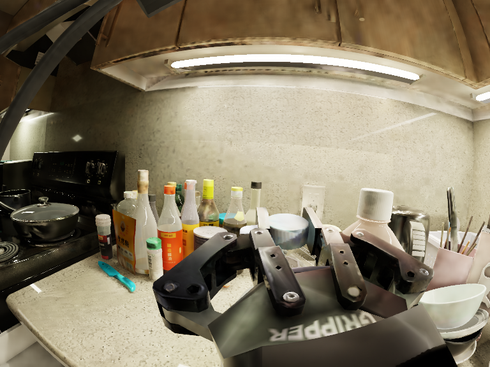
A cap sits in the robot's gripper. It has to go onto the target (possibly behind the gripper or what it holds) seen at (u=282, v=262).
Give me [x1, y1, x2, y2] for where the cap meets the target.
[250, 210, 350, 310]
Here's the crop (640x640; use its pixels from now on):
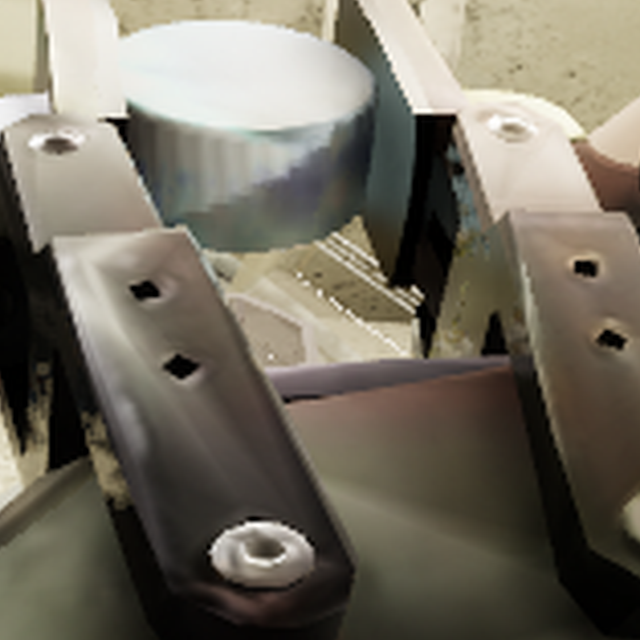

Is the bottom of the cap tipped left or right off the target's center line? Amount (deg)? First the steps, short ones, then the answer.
Bottom at (225, 183)
10 mm back along its center line: (234, 105)
If it were straight, that would be at (235, 100)
The difference has a component of 0.7 px left
At about 8.78 px/mm, that's 0.7 / 8.78 = 0.1 mm
Its rear end leans asin(0.1 / 10) = 1° that way, so its bottom points right
So: right, 1°

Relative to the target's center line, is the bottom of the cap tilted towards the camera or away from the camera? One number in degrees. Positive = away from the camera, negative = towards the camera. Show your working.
If it were straight, the cap would be seen about 71° from end-on
It's seen about 62° from end-on
Its rear end leans 71 - 62 = 9° towards the camera, so its bottom points away from the camera
So: 9

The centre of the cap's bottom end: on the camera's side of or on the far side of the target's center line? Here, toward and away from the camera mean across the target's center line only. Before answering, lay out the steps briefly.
Bottom at (225, 183), target at (204, 335)
Gap along the axis ≈ 14.3 mm
Pushed straight on, it lands at (211, 294)
Its miss has a component of 41.3 px away from the camera
Scale that way ≈ 3.6 px/mm
Offset = 41.3 / 3.6 = 11.5 mm
So: far side

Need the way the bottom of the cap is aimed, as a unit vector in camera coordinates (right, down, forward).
[-0.02, 0.97, 0.24]
